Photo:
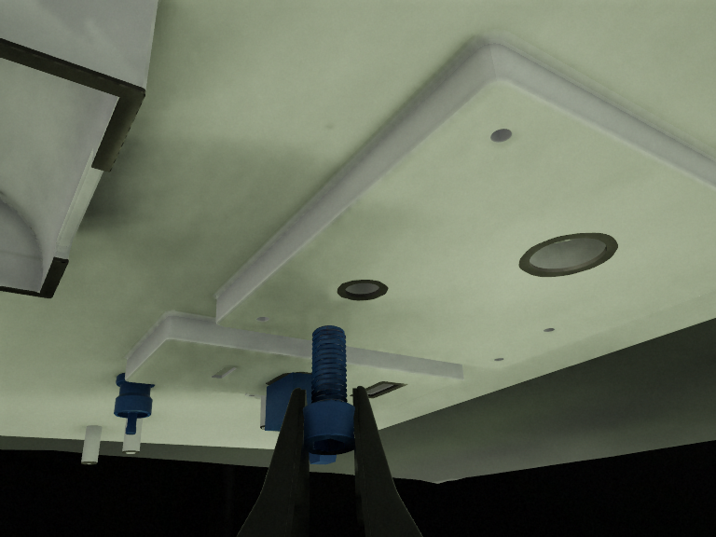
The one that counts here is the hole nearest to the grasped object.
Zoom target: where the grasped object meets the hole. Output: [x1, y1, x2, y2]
[190, 220, 440, 470]
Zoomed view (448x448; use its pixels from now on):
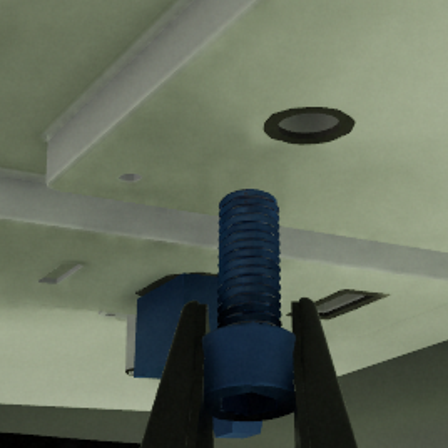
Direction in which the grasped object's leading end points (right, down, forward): [-0.03, -0.80, 0.59]
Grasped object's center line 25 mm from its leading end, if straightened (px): (254, 389)
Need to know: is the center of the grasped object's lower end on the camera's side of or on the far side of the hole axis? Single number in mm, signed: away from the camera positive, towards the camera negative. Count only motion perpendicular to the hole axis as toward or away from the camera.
3
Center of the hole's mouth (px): (309, 126)
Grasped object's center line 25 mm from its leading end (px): (249, 379)
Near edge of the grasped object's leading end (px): (247, 188)
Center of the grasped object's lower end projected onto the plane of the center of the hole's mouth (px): (247, 139)
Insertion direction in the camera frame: [-0.05, -0.90, 0.44]
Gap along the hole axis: 10 mm
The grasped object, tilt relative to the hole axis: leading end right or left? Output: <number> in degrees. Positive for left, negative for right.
-1
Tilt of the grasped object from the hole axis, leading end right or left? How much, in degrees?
Right, 1°
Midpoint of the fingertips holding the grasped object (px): (255, 328)
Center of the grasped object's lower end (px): (249, 204)
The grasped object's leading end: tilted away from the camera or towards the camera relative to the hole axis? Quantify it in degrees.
Away, 10°
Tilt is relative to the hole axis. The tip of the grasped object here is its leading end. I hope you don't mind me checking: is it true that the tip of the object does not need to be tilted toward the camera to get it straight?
No
